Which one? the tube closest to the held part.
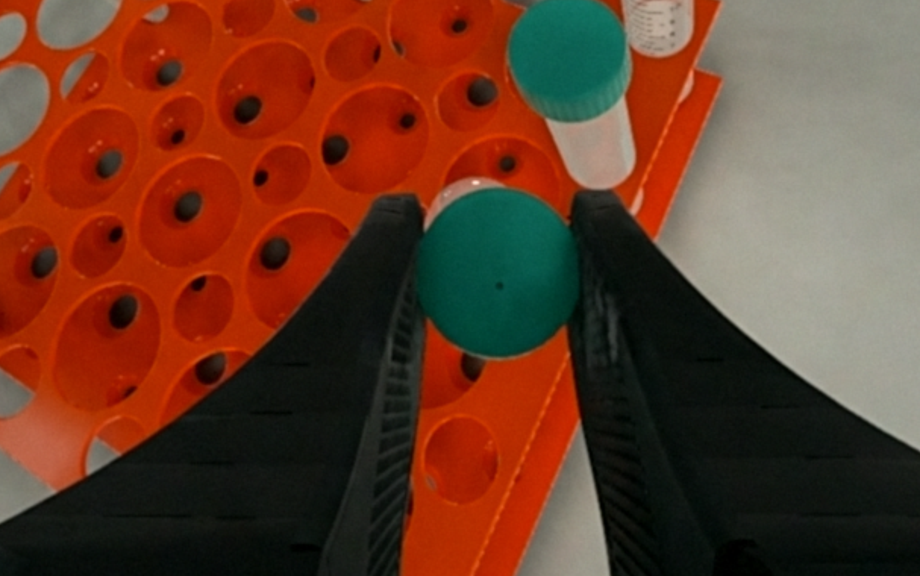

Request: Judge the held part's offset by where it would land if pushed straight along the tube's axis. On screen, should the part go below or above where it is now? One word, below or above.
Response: above
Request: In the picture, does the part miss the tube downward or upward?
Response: It misses downward in the picture.
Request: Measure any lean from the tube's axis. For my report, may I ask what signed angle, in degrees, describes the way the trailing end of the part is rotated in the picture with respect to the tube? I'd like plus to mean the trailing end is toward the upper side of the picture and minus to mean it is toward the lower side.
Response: -6.4°
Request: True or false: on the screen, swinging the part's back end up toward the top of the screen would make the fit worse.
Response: False
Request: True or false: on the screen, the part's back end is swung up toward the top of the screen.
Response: False
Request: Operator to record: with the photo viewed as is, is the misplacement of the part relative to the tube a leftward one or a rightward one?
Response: Rightward
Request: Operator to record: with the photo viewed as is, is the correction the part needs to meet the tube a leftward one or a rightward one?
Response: Leftward
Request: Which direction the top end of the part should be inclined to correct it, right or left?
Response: It should be inclined to the left.
